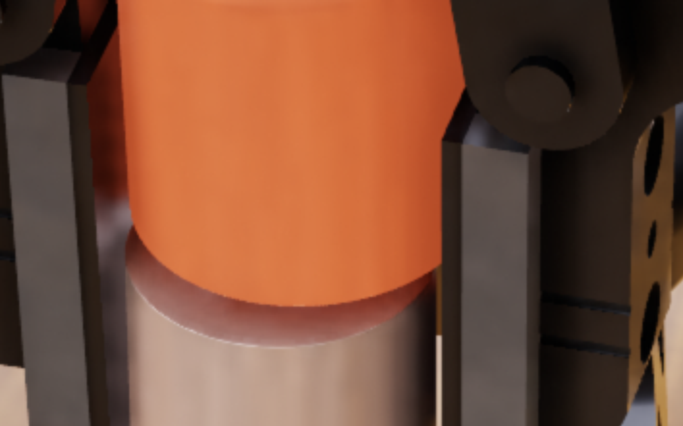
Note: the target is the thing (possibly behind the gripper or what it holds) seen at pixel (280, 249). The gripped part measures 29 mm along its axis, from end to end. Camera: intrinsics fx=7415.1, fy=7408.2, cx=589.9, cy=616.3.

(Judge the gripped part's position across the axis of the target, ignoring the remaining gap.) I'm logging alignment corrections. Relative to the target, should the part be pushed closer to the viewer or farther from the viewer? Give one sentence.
It should be pushed closer to the viewer.
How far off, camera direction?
3.1 mm too far from the camera.
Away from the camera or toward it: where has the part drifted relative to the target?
Away from it
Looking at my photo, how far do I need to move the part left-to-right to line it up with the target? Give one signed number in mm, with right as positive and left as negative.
-2.0 mm
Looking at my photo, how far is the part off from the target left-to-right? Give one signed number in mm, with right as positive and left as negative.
+2.0 mm
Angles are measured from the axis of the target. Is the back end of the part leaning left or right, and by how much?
Left, 2°
